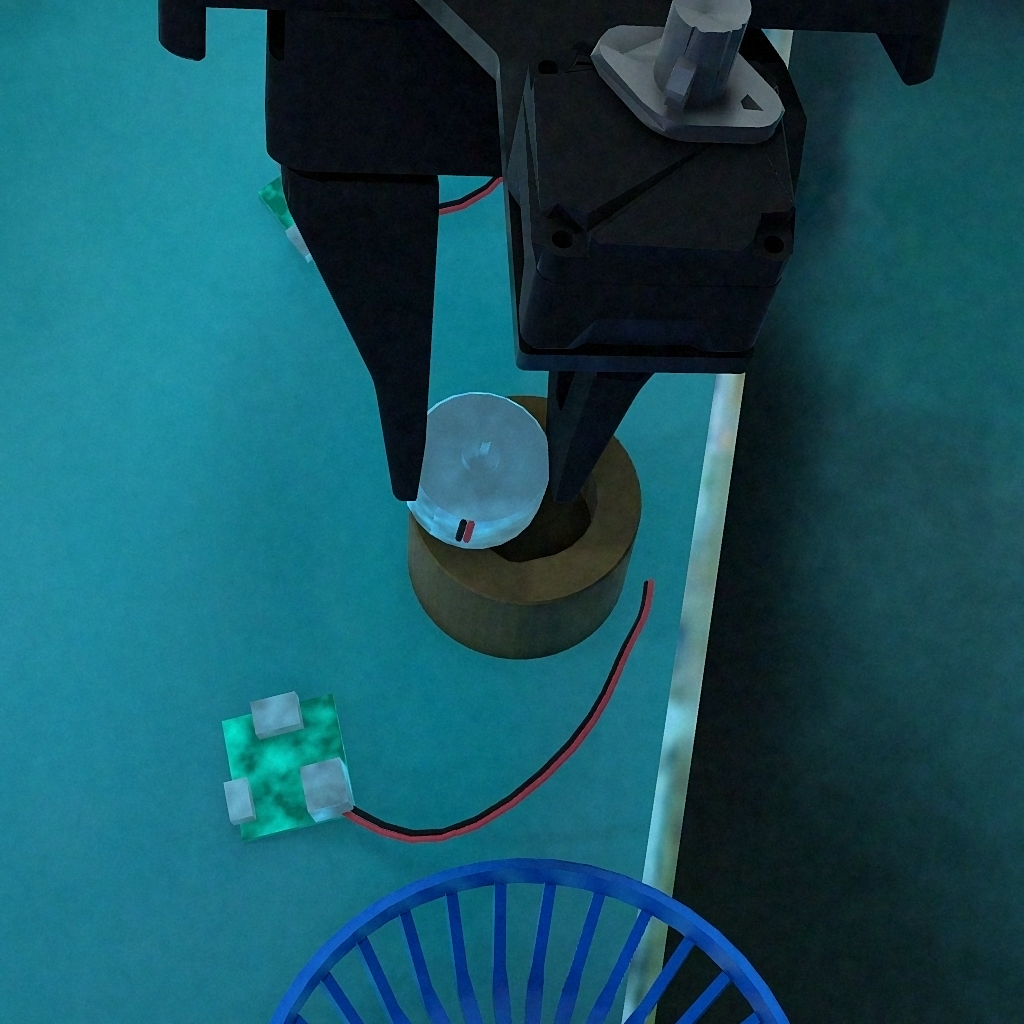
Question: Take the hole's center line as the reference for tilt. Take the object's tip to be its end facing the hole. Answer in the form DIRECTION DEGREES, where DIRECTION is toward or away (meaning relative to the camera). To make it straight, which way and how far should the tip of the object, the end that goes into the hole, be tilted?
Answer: toward 5
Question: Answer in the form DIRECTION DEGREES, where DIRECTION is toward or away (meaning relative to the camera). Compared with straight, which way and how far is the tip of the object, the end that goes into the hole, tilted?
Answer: away 5
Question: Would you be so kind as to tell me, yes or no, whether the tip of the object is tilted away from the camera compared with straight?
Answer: Yes
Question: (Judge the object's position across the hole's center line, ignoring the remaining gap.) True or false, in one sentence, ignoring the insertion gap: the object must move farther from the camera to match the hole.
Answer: True, it must move farther from the camera.
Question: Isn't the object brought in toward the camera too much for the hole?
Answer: Yes
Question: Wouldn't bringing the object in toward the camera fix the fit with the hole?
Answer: No
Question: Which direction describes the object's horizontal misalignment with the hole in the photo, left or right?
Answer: Left
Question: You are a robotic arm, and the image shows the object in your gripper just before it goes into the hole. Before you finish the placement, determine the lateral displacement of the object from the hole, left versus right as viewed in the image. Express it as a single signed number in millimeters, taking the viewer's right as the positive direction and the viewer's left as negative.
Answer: -9.3 mm
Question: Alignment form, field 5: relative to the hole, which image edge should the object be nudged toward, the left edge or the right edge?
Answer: Right edge
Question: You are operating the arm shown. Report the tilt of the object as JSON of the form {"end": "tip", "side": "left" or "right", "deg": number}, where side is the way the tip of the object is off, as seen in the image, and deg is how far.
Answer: {"end": "tip", "side": "left", "deg": 4}
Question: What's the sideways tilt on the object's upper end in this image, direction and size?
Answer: Right, 4°
